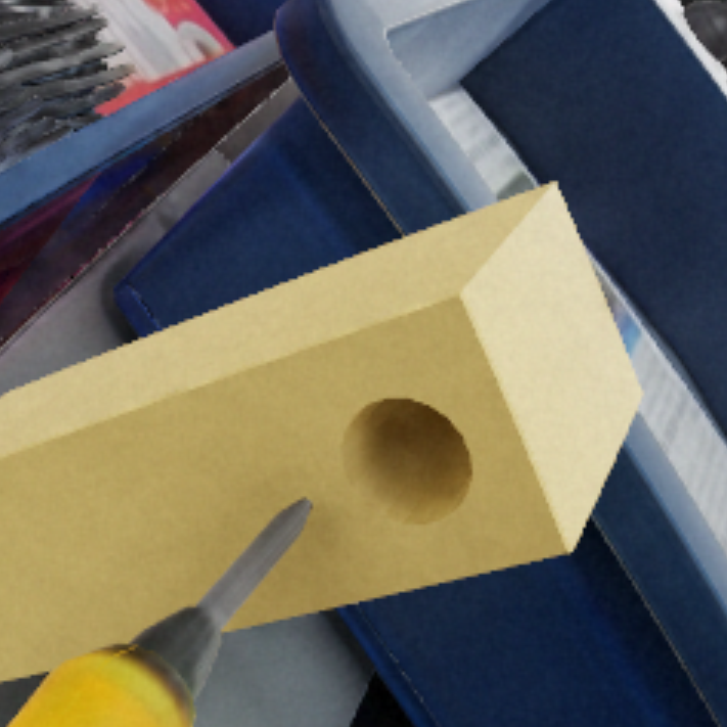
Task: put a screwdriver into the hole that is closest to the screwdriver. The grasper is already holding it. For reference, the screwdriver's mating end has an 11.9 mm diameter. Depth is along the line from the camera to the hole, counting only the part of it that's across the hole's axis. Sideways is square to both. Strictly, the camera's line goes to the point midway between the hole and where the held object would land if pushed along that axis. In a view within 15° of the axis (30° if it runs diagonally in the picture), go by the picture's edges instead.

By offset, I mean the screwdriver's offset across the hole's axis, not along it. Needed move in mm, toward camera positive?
10.0 mm
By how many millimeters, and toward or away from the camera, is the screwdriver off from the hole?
10.0 mm away from the camera.
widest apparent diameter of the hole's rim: 138 px
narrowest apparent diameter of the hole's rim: 117 px
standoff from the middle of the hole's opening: 3.4 mm
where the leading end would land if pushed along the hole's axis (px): (317, 490)
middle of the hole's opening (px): (405, 462)
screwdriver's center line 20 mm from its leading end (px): (226, 596)
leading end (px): (305, 504)
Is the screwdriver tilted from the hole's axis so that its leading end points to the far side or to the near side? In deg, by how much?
near side, 1°
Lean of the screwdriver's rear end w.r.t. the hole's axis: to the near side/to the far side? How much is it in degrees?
far side, 1°
